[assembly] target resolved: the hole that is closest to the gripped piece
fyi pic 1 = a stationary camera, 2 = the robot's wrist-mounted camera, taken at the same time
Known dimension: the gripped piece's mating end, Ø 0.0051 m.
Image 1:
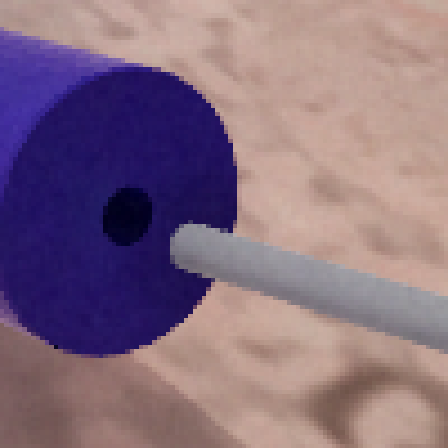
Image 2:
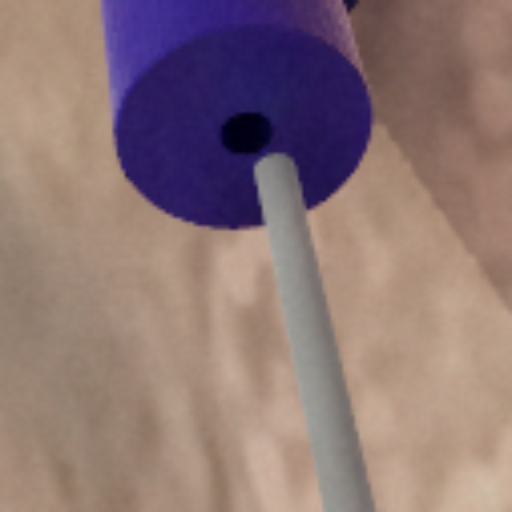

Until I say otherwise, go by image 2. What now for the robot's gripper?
Tilt the gripped piece's back end 3° farther from the camera, pivoting on its leading end. Shift the gripped piece 0.3 cm left. Then slide it straight in.
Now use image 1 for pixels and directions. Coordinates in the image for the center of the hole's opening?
[128, 216]
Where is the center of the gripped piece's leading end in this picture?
[188, 246]
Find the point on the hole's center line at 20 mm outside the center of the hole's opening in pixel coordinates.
[247, 261]
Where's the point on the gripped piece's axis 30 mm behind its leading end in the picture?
[397, 309]
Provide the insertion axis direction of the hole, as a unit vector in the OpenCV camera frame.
[-0.74, -0.27, 0.62]
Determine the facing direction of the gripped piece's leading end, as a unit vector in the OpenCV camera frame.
[-0.76, -0.23, 0.60]
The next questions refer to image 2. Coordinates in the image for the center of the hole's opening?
[246, 133]
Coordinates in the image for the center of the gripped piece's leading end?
[275, 170]
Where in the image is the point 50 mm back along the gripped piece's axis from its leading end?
[339, 462]
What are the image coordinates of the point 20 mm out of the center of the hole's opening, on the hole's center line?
[266, 237]
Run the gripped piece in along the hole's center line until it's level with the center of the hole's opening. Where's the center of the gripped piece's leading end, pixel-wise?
[267, 130]
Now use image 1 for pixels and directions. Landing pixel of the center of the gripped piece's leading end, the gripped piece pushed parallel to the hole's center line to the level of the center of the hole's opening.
[142, 228]
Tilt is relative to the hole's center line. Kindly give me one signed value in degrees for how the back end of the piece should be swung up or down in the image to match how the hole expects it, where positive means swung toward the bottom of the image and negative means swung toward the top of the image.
+3°
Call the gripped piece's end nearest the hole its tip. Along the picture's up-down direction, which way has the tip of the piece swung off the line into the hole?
Downward
